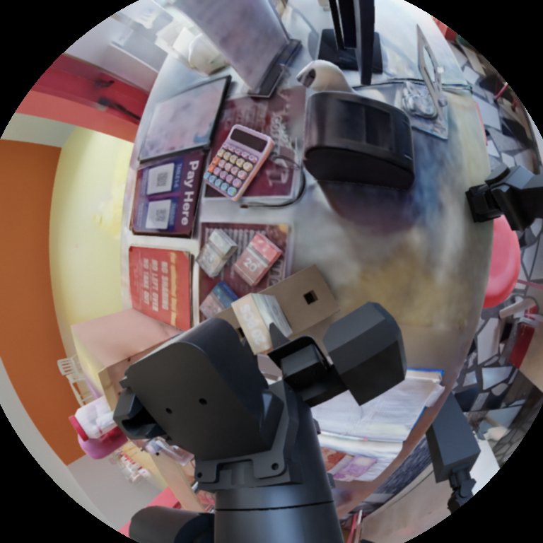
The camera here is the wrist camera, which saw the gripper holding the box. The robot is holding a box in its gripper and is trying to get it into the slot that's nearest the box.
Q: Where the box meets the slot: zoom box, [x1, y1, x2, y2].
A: [230, 280, 330, 380]
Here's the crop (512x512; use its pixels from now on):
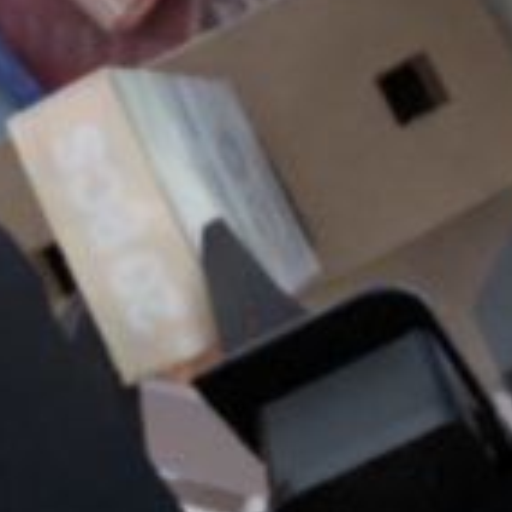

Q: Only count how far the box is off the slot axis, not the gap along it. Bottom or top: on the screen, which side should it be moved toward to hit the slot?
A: top

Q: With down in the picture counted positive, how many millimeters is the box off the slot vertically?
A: 3.6 mm

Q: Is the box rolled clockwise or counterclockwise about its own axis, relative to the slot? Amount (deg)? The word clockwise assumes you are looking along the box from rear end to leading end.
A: 1° clockwise

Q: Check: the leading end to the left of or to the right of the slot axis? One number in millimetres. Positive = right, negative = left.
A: 0.8

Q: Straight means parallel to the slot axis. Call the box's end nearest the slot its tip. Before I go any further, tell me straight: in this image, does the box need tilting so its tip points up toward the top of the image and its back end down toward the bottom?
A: No

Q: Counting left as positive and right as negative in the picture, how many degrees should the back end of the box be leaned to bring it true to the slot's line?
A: -13°

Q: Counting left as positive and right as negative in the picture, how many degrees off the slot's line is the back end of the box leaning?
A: 13°
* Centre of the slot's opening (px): (236, 181)
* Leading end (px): (236, 194)
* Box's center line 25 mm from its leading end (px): (208, 202)
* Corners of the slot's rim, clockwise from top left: (156, 115), (230, 77), (317, 247), (242, 285)
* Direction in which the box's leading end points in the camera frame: [0.28, 0.14, 0.95]

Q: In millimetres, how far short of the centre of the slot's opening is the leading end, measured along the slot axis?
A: Unclear when looking along the axis: roughly 11 to 43 mm. A side view would settle it.
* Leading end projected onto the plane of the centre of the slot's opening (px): (239, 194)
